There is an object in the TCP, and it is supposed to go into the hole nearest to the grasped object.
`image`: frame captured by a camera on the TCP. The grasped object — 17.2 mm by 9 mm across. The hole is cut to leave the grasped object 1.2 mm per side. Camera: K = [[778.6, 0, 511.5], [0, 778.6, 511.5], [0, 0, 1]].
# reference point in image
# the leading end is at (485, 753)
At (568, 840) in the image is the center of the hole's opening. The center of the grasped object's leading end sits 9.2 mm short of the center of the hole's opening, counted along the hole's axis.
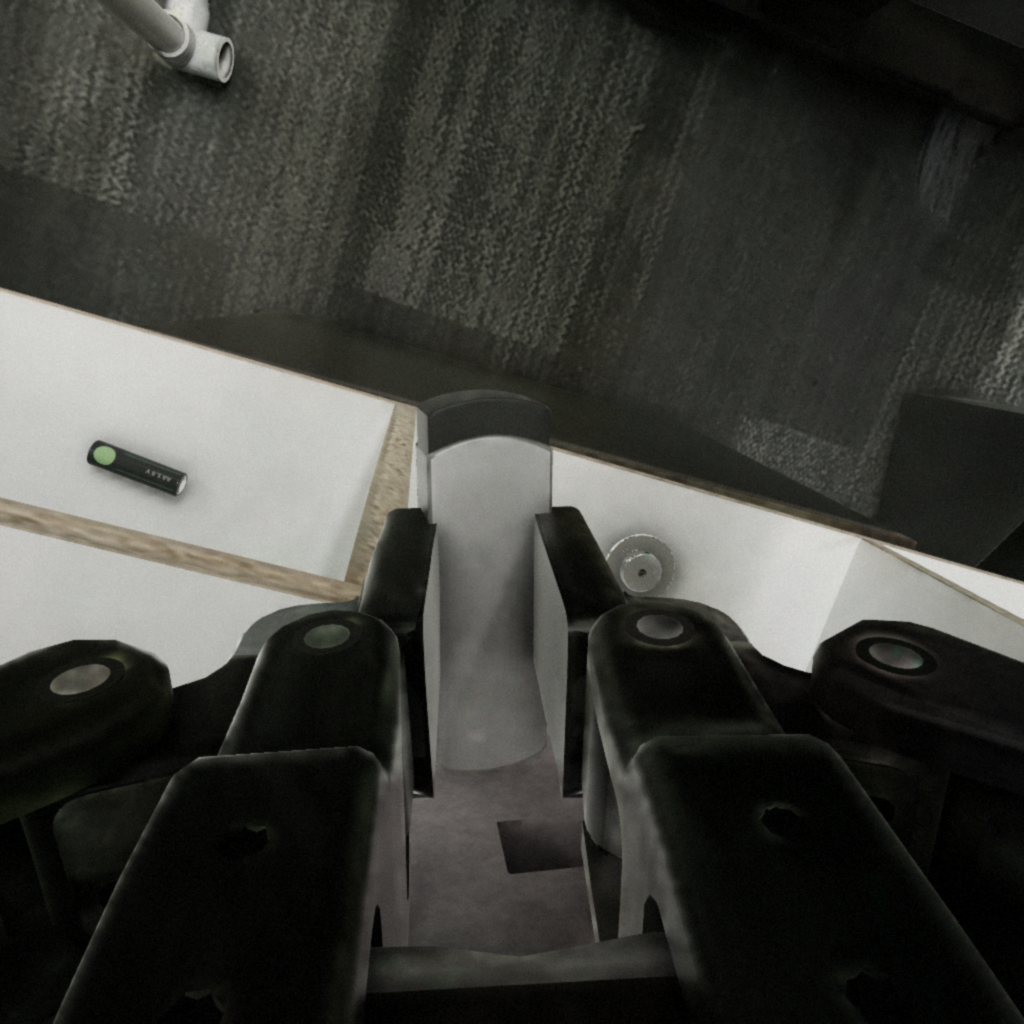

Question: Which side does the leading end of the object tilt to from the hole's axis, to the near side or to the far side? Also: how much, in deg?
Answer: 2° to the far side
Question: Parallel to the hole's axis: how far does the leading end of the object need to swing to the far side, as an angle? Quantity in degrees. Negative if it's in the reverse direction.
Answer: -2
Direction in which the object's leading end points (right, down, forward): [0.00, 0.96, 0.29]
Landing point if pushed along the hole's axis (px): (485, 805)
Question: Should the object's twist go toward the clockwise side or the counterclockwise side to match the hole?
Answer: clockwise
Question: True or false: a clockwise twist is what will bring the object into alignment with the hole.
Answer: True
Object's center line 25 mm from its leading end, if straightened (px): (486, 601)
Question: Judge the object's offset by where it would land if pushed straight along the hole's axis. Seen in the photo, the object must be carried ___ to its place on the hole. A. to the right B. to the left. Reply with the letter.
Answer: A
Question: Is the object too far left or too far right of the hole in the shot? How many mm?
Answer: Left, 13 mm
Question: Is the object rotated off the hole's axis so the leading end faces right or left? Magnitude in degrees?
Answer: 1° right
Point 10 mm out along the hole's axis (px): (570, 780)
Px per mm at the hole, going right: 6.8
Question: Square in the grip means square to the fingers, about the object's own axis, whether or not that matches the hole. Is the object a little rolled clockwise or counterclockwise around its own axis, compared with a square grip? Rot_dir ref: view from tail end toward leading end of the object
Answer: Counterclockwise
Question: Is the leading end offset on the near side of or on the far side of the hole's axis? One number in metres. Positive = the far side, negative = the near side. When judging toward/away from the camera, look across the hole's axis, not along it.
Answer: 0.008
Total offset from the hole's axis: 0.015 m
